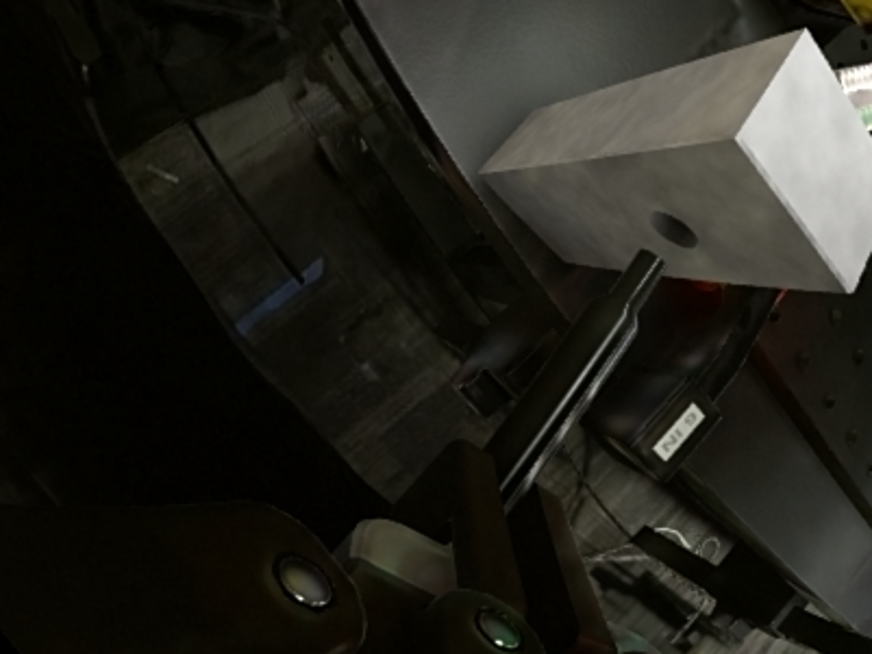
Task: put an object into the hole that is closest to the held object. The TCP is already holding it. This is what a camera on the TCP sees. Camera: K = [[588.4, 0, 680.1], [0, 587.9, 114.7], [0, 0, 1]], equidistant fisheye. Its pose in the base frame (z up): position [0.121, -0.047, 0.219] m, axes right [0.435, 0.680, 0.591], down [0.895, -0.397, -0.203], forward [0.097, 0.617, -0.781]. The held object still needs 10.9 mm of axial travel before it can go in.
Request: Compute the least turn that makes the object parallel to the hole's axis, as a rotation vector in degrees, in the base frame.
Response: [0, 0, 0]
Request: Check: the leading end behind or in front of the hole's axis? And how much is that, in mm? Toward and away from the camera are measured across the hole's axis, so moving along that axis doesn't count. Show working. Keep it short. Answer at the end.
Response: Leading end at (652, 259), hole at (673, 230)
Gap along the axis ≈ 10.9 mm
Pushed straight in, it lands at (682, 214)
Its miss has a component of 18.3 px toward the viewer
Scale that way ≈ 2.14 px/mm
Offset = 18.3 / 2.14 = 8.6 mm
=> In front, 8.6 mm
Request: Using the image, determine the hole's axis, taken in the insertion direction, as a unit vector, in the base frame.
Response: [-0.32, 0.95, 0.00]
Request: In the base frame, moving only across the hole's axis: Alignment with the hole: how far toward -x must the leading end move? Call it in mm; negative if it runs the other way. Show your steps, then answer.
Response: Move to the right ≈ 0.3 mm, along [0.84, 0.29, 0.46]
Move away from the viewer ≈ 8.6 mm, along [0.43, 0.15, -0.89]
x: 0.3 × 0.84 + 8.6 × 0.43 = 4.0 mm
=> -4.0
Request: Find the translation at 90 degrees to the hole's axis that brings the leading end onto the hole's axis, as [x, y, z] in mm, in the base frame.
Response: [3.9, 1.3, -7.5]
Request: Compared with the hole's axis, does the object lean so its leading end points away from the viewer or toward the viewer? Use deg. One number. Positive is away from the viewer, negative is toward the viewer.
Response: 0
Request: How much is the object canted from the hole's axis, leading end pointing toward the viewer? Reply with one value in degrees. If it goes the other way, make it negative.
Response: 0
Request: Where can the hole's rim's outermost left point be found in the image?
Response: (649, 214)
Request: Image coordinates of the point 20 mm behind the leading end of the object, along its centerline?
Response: (590, 348)
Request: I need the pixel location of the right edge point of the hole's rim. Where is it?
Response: (697, 246)
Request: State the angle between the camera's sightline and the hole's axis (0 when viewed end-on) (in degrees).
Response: 66°
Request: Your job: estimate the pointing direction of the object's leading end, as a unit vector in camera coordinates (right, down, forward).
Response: [0.50, -0.67, 0.55]
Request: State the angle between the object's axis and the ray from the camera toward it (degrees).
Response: 70°
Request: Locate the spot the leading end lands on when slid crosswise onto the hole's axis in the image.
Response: (644, 272)
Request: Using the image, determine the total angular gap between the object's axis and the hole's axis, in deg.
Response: 1°
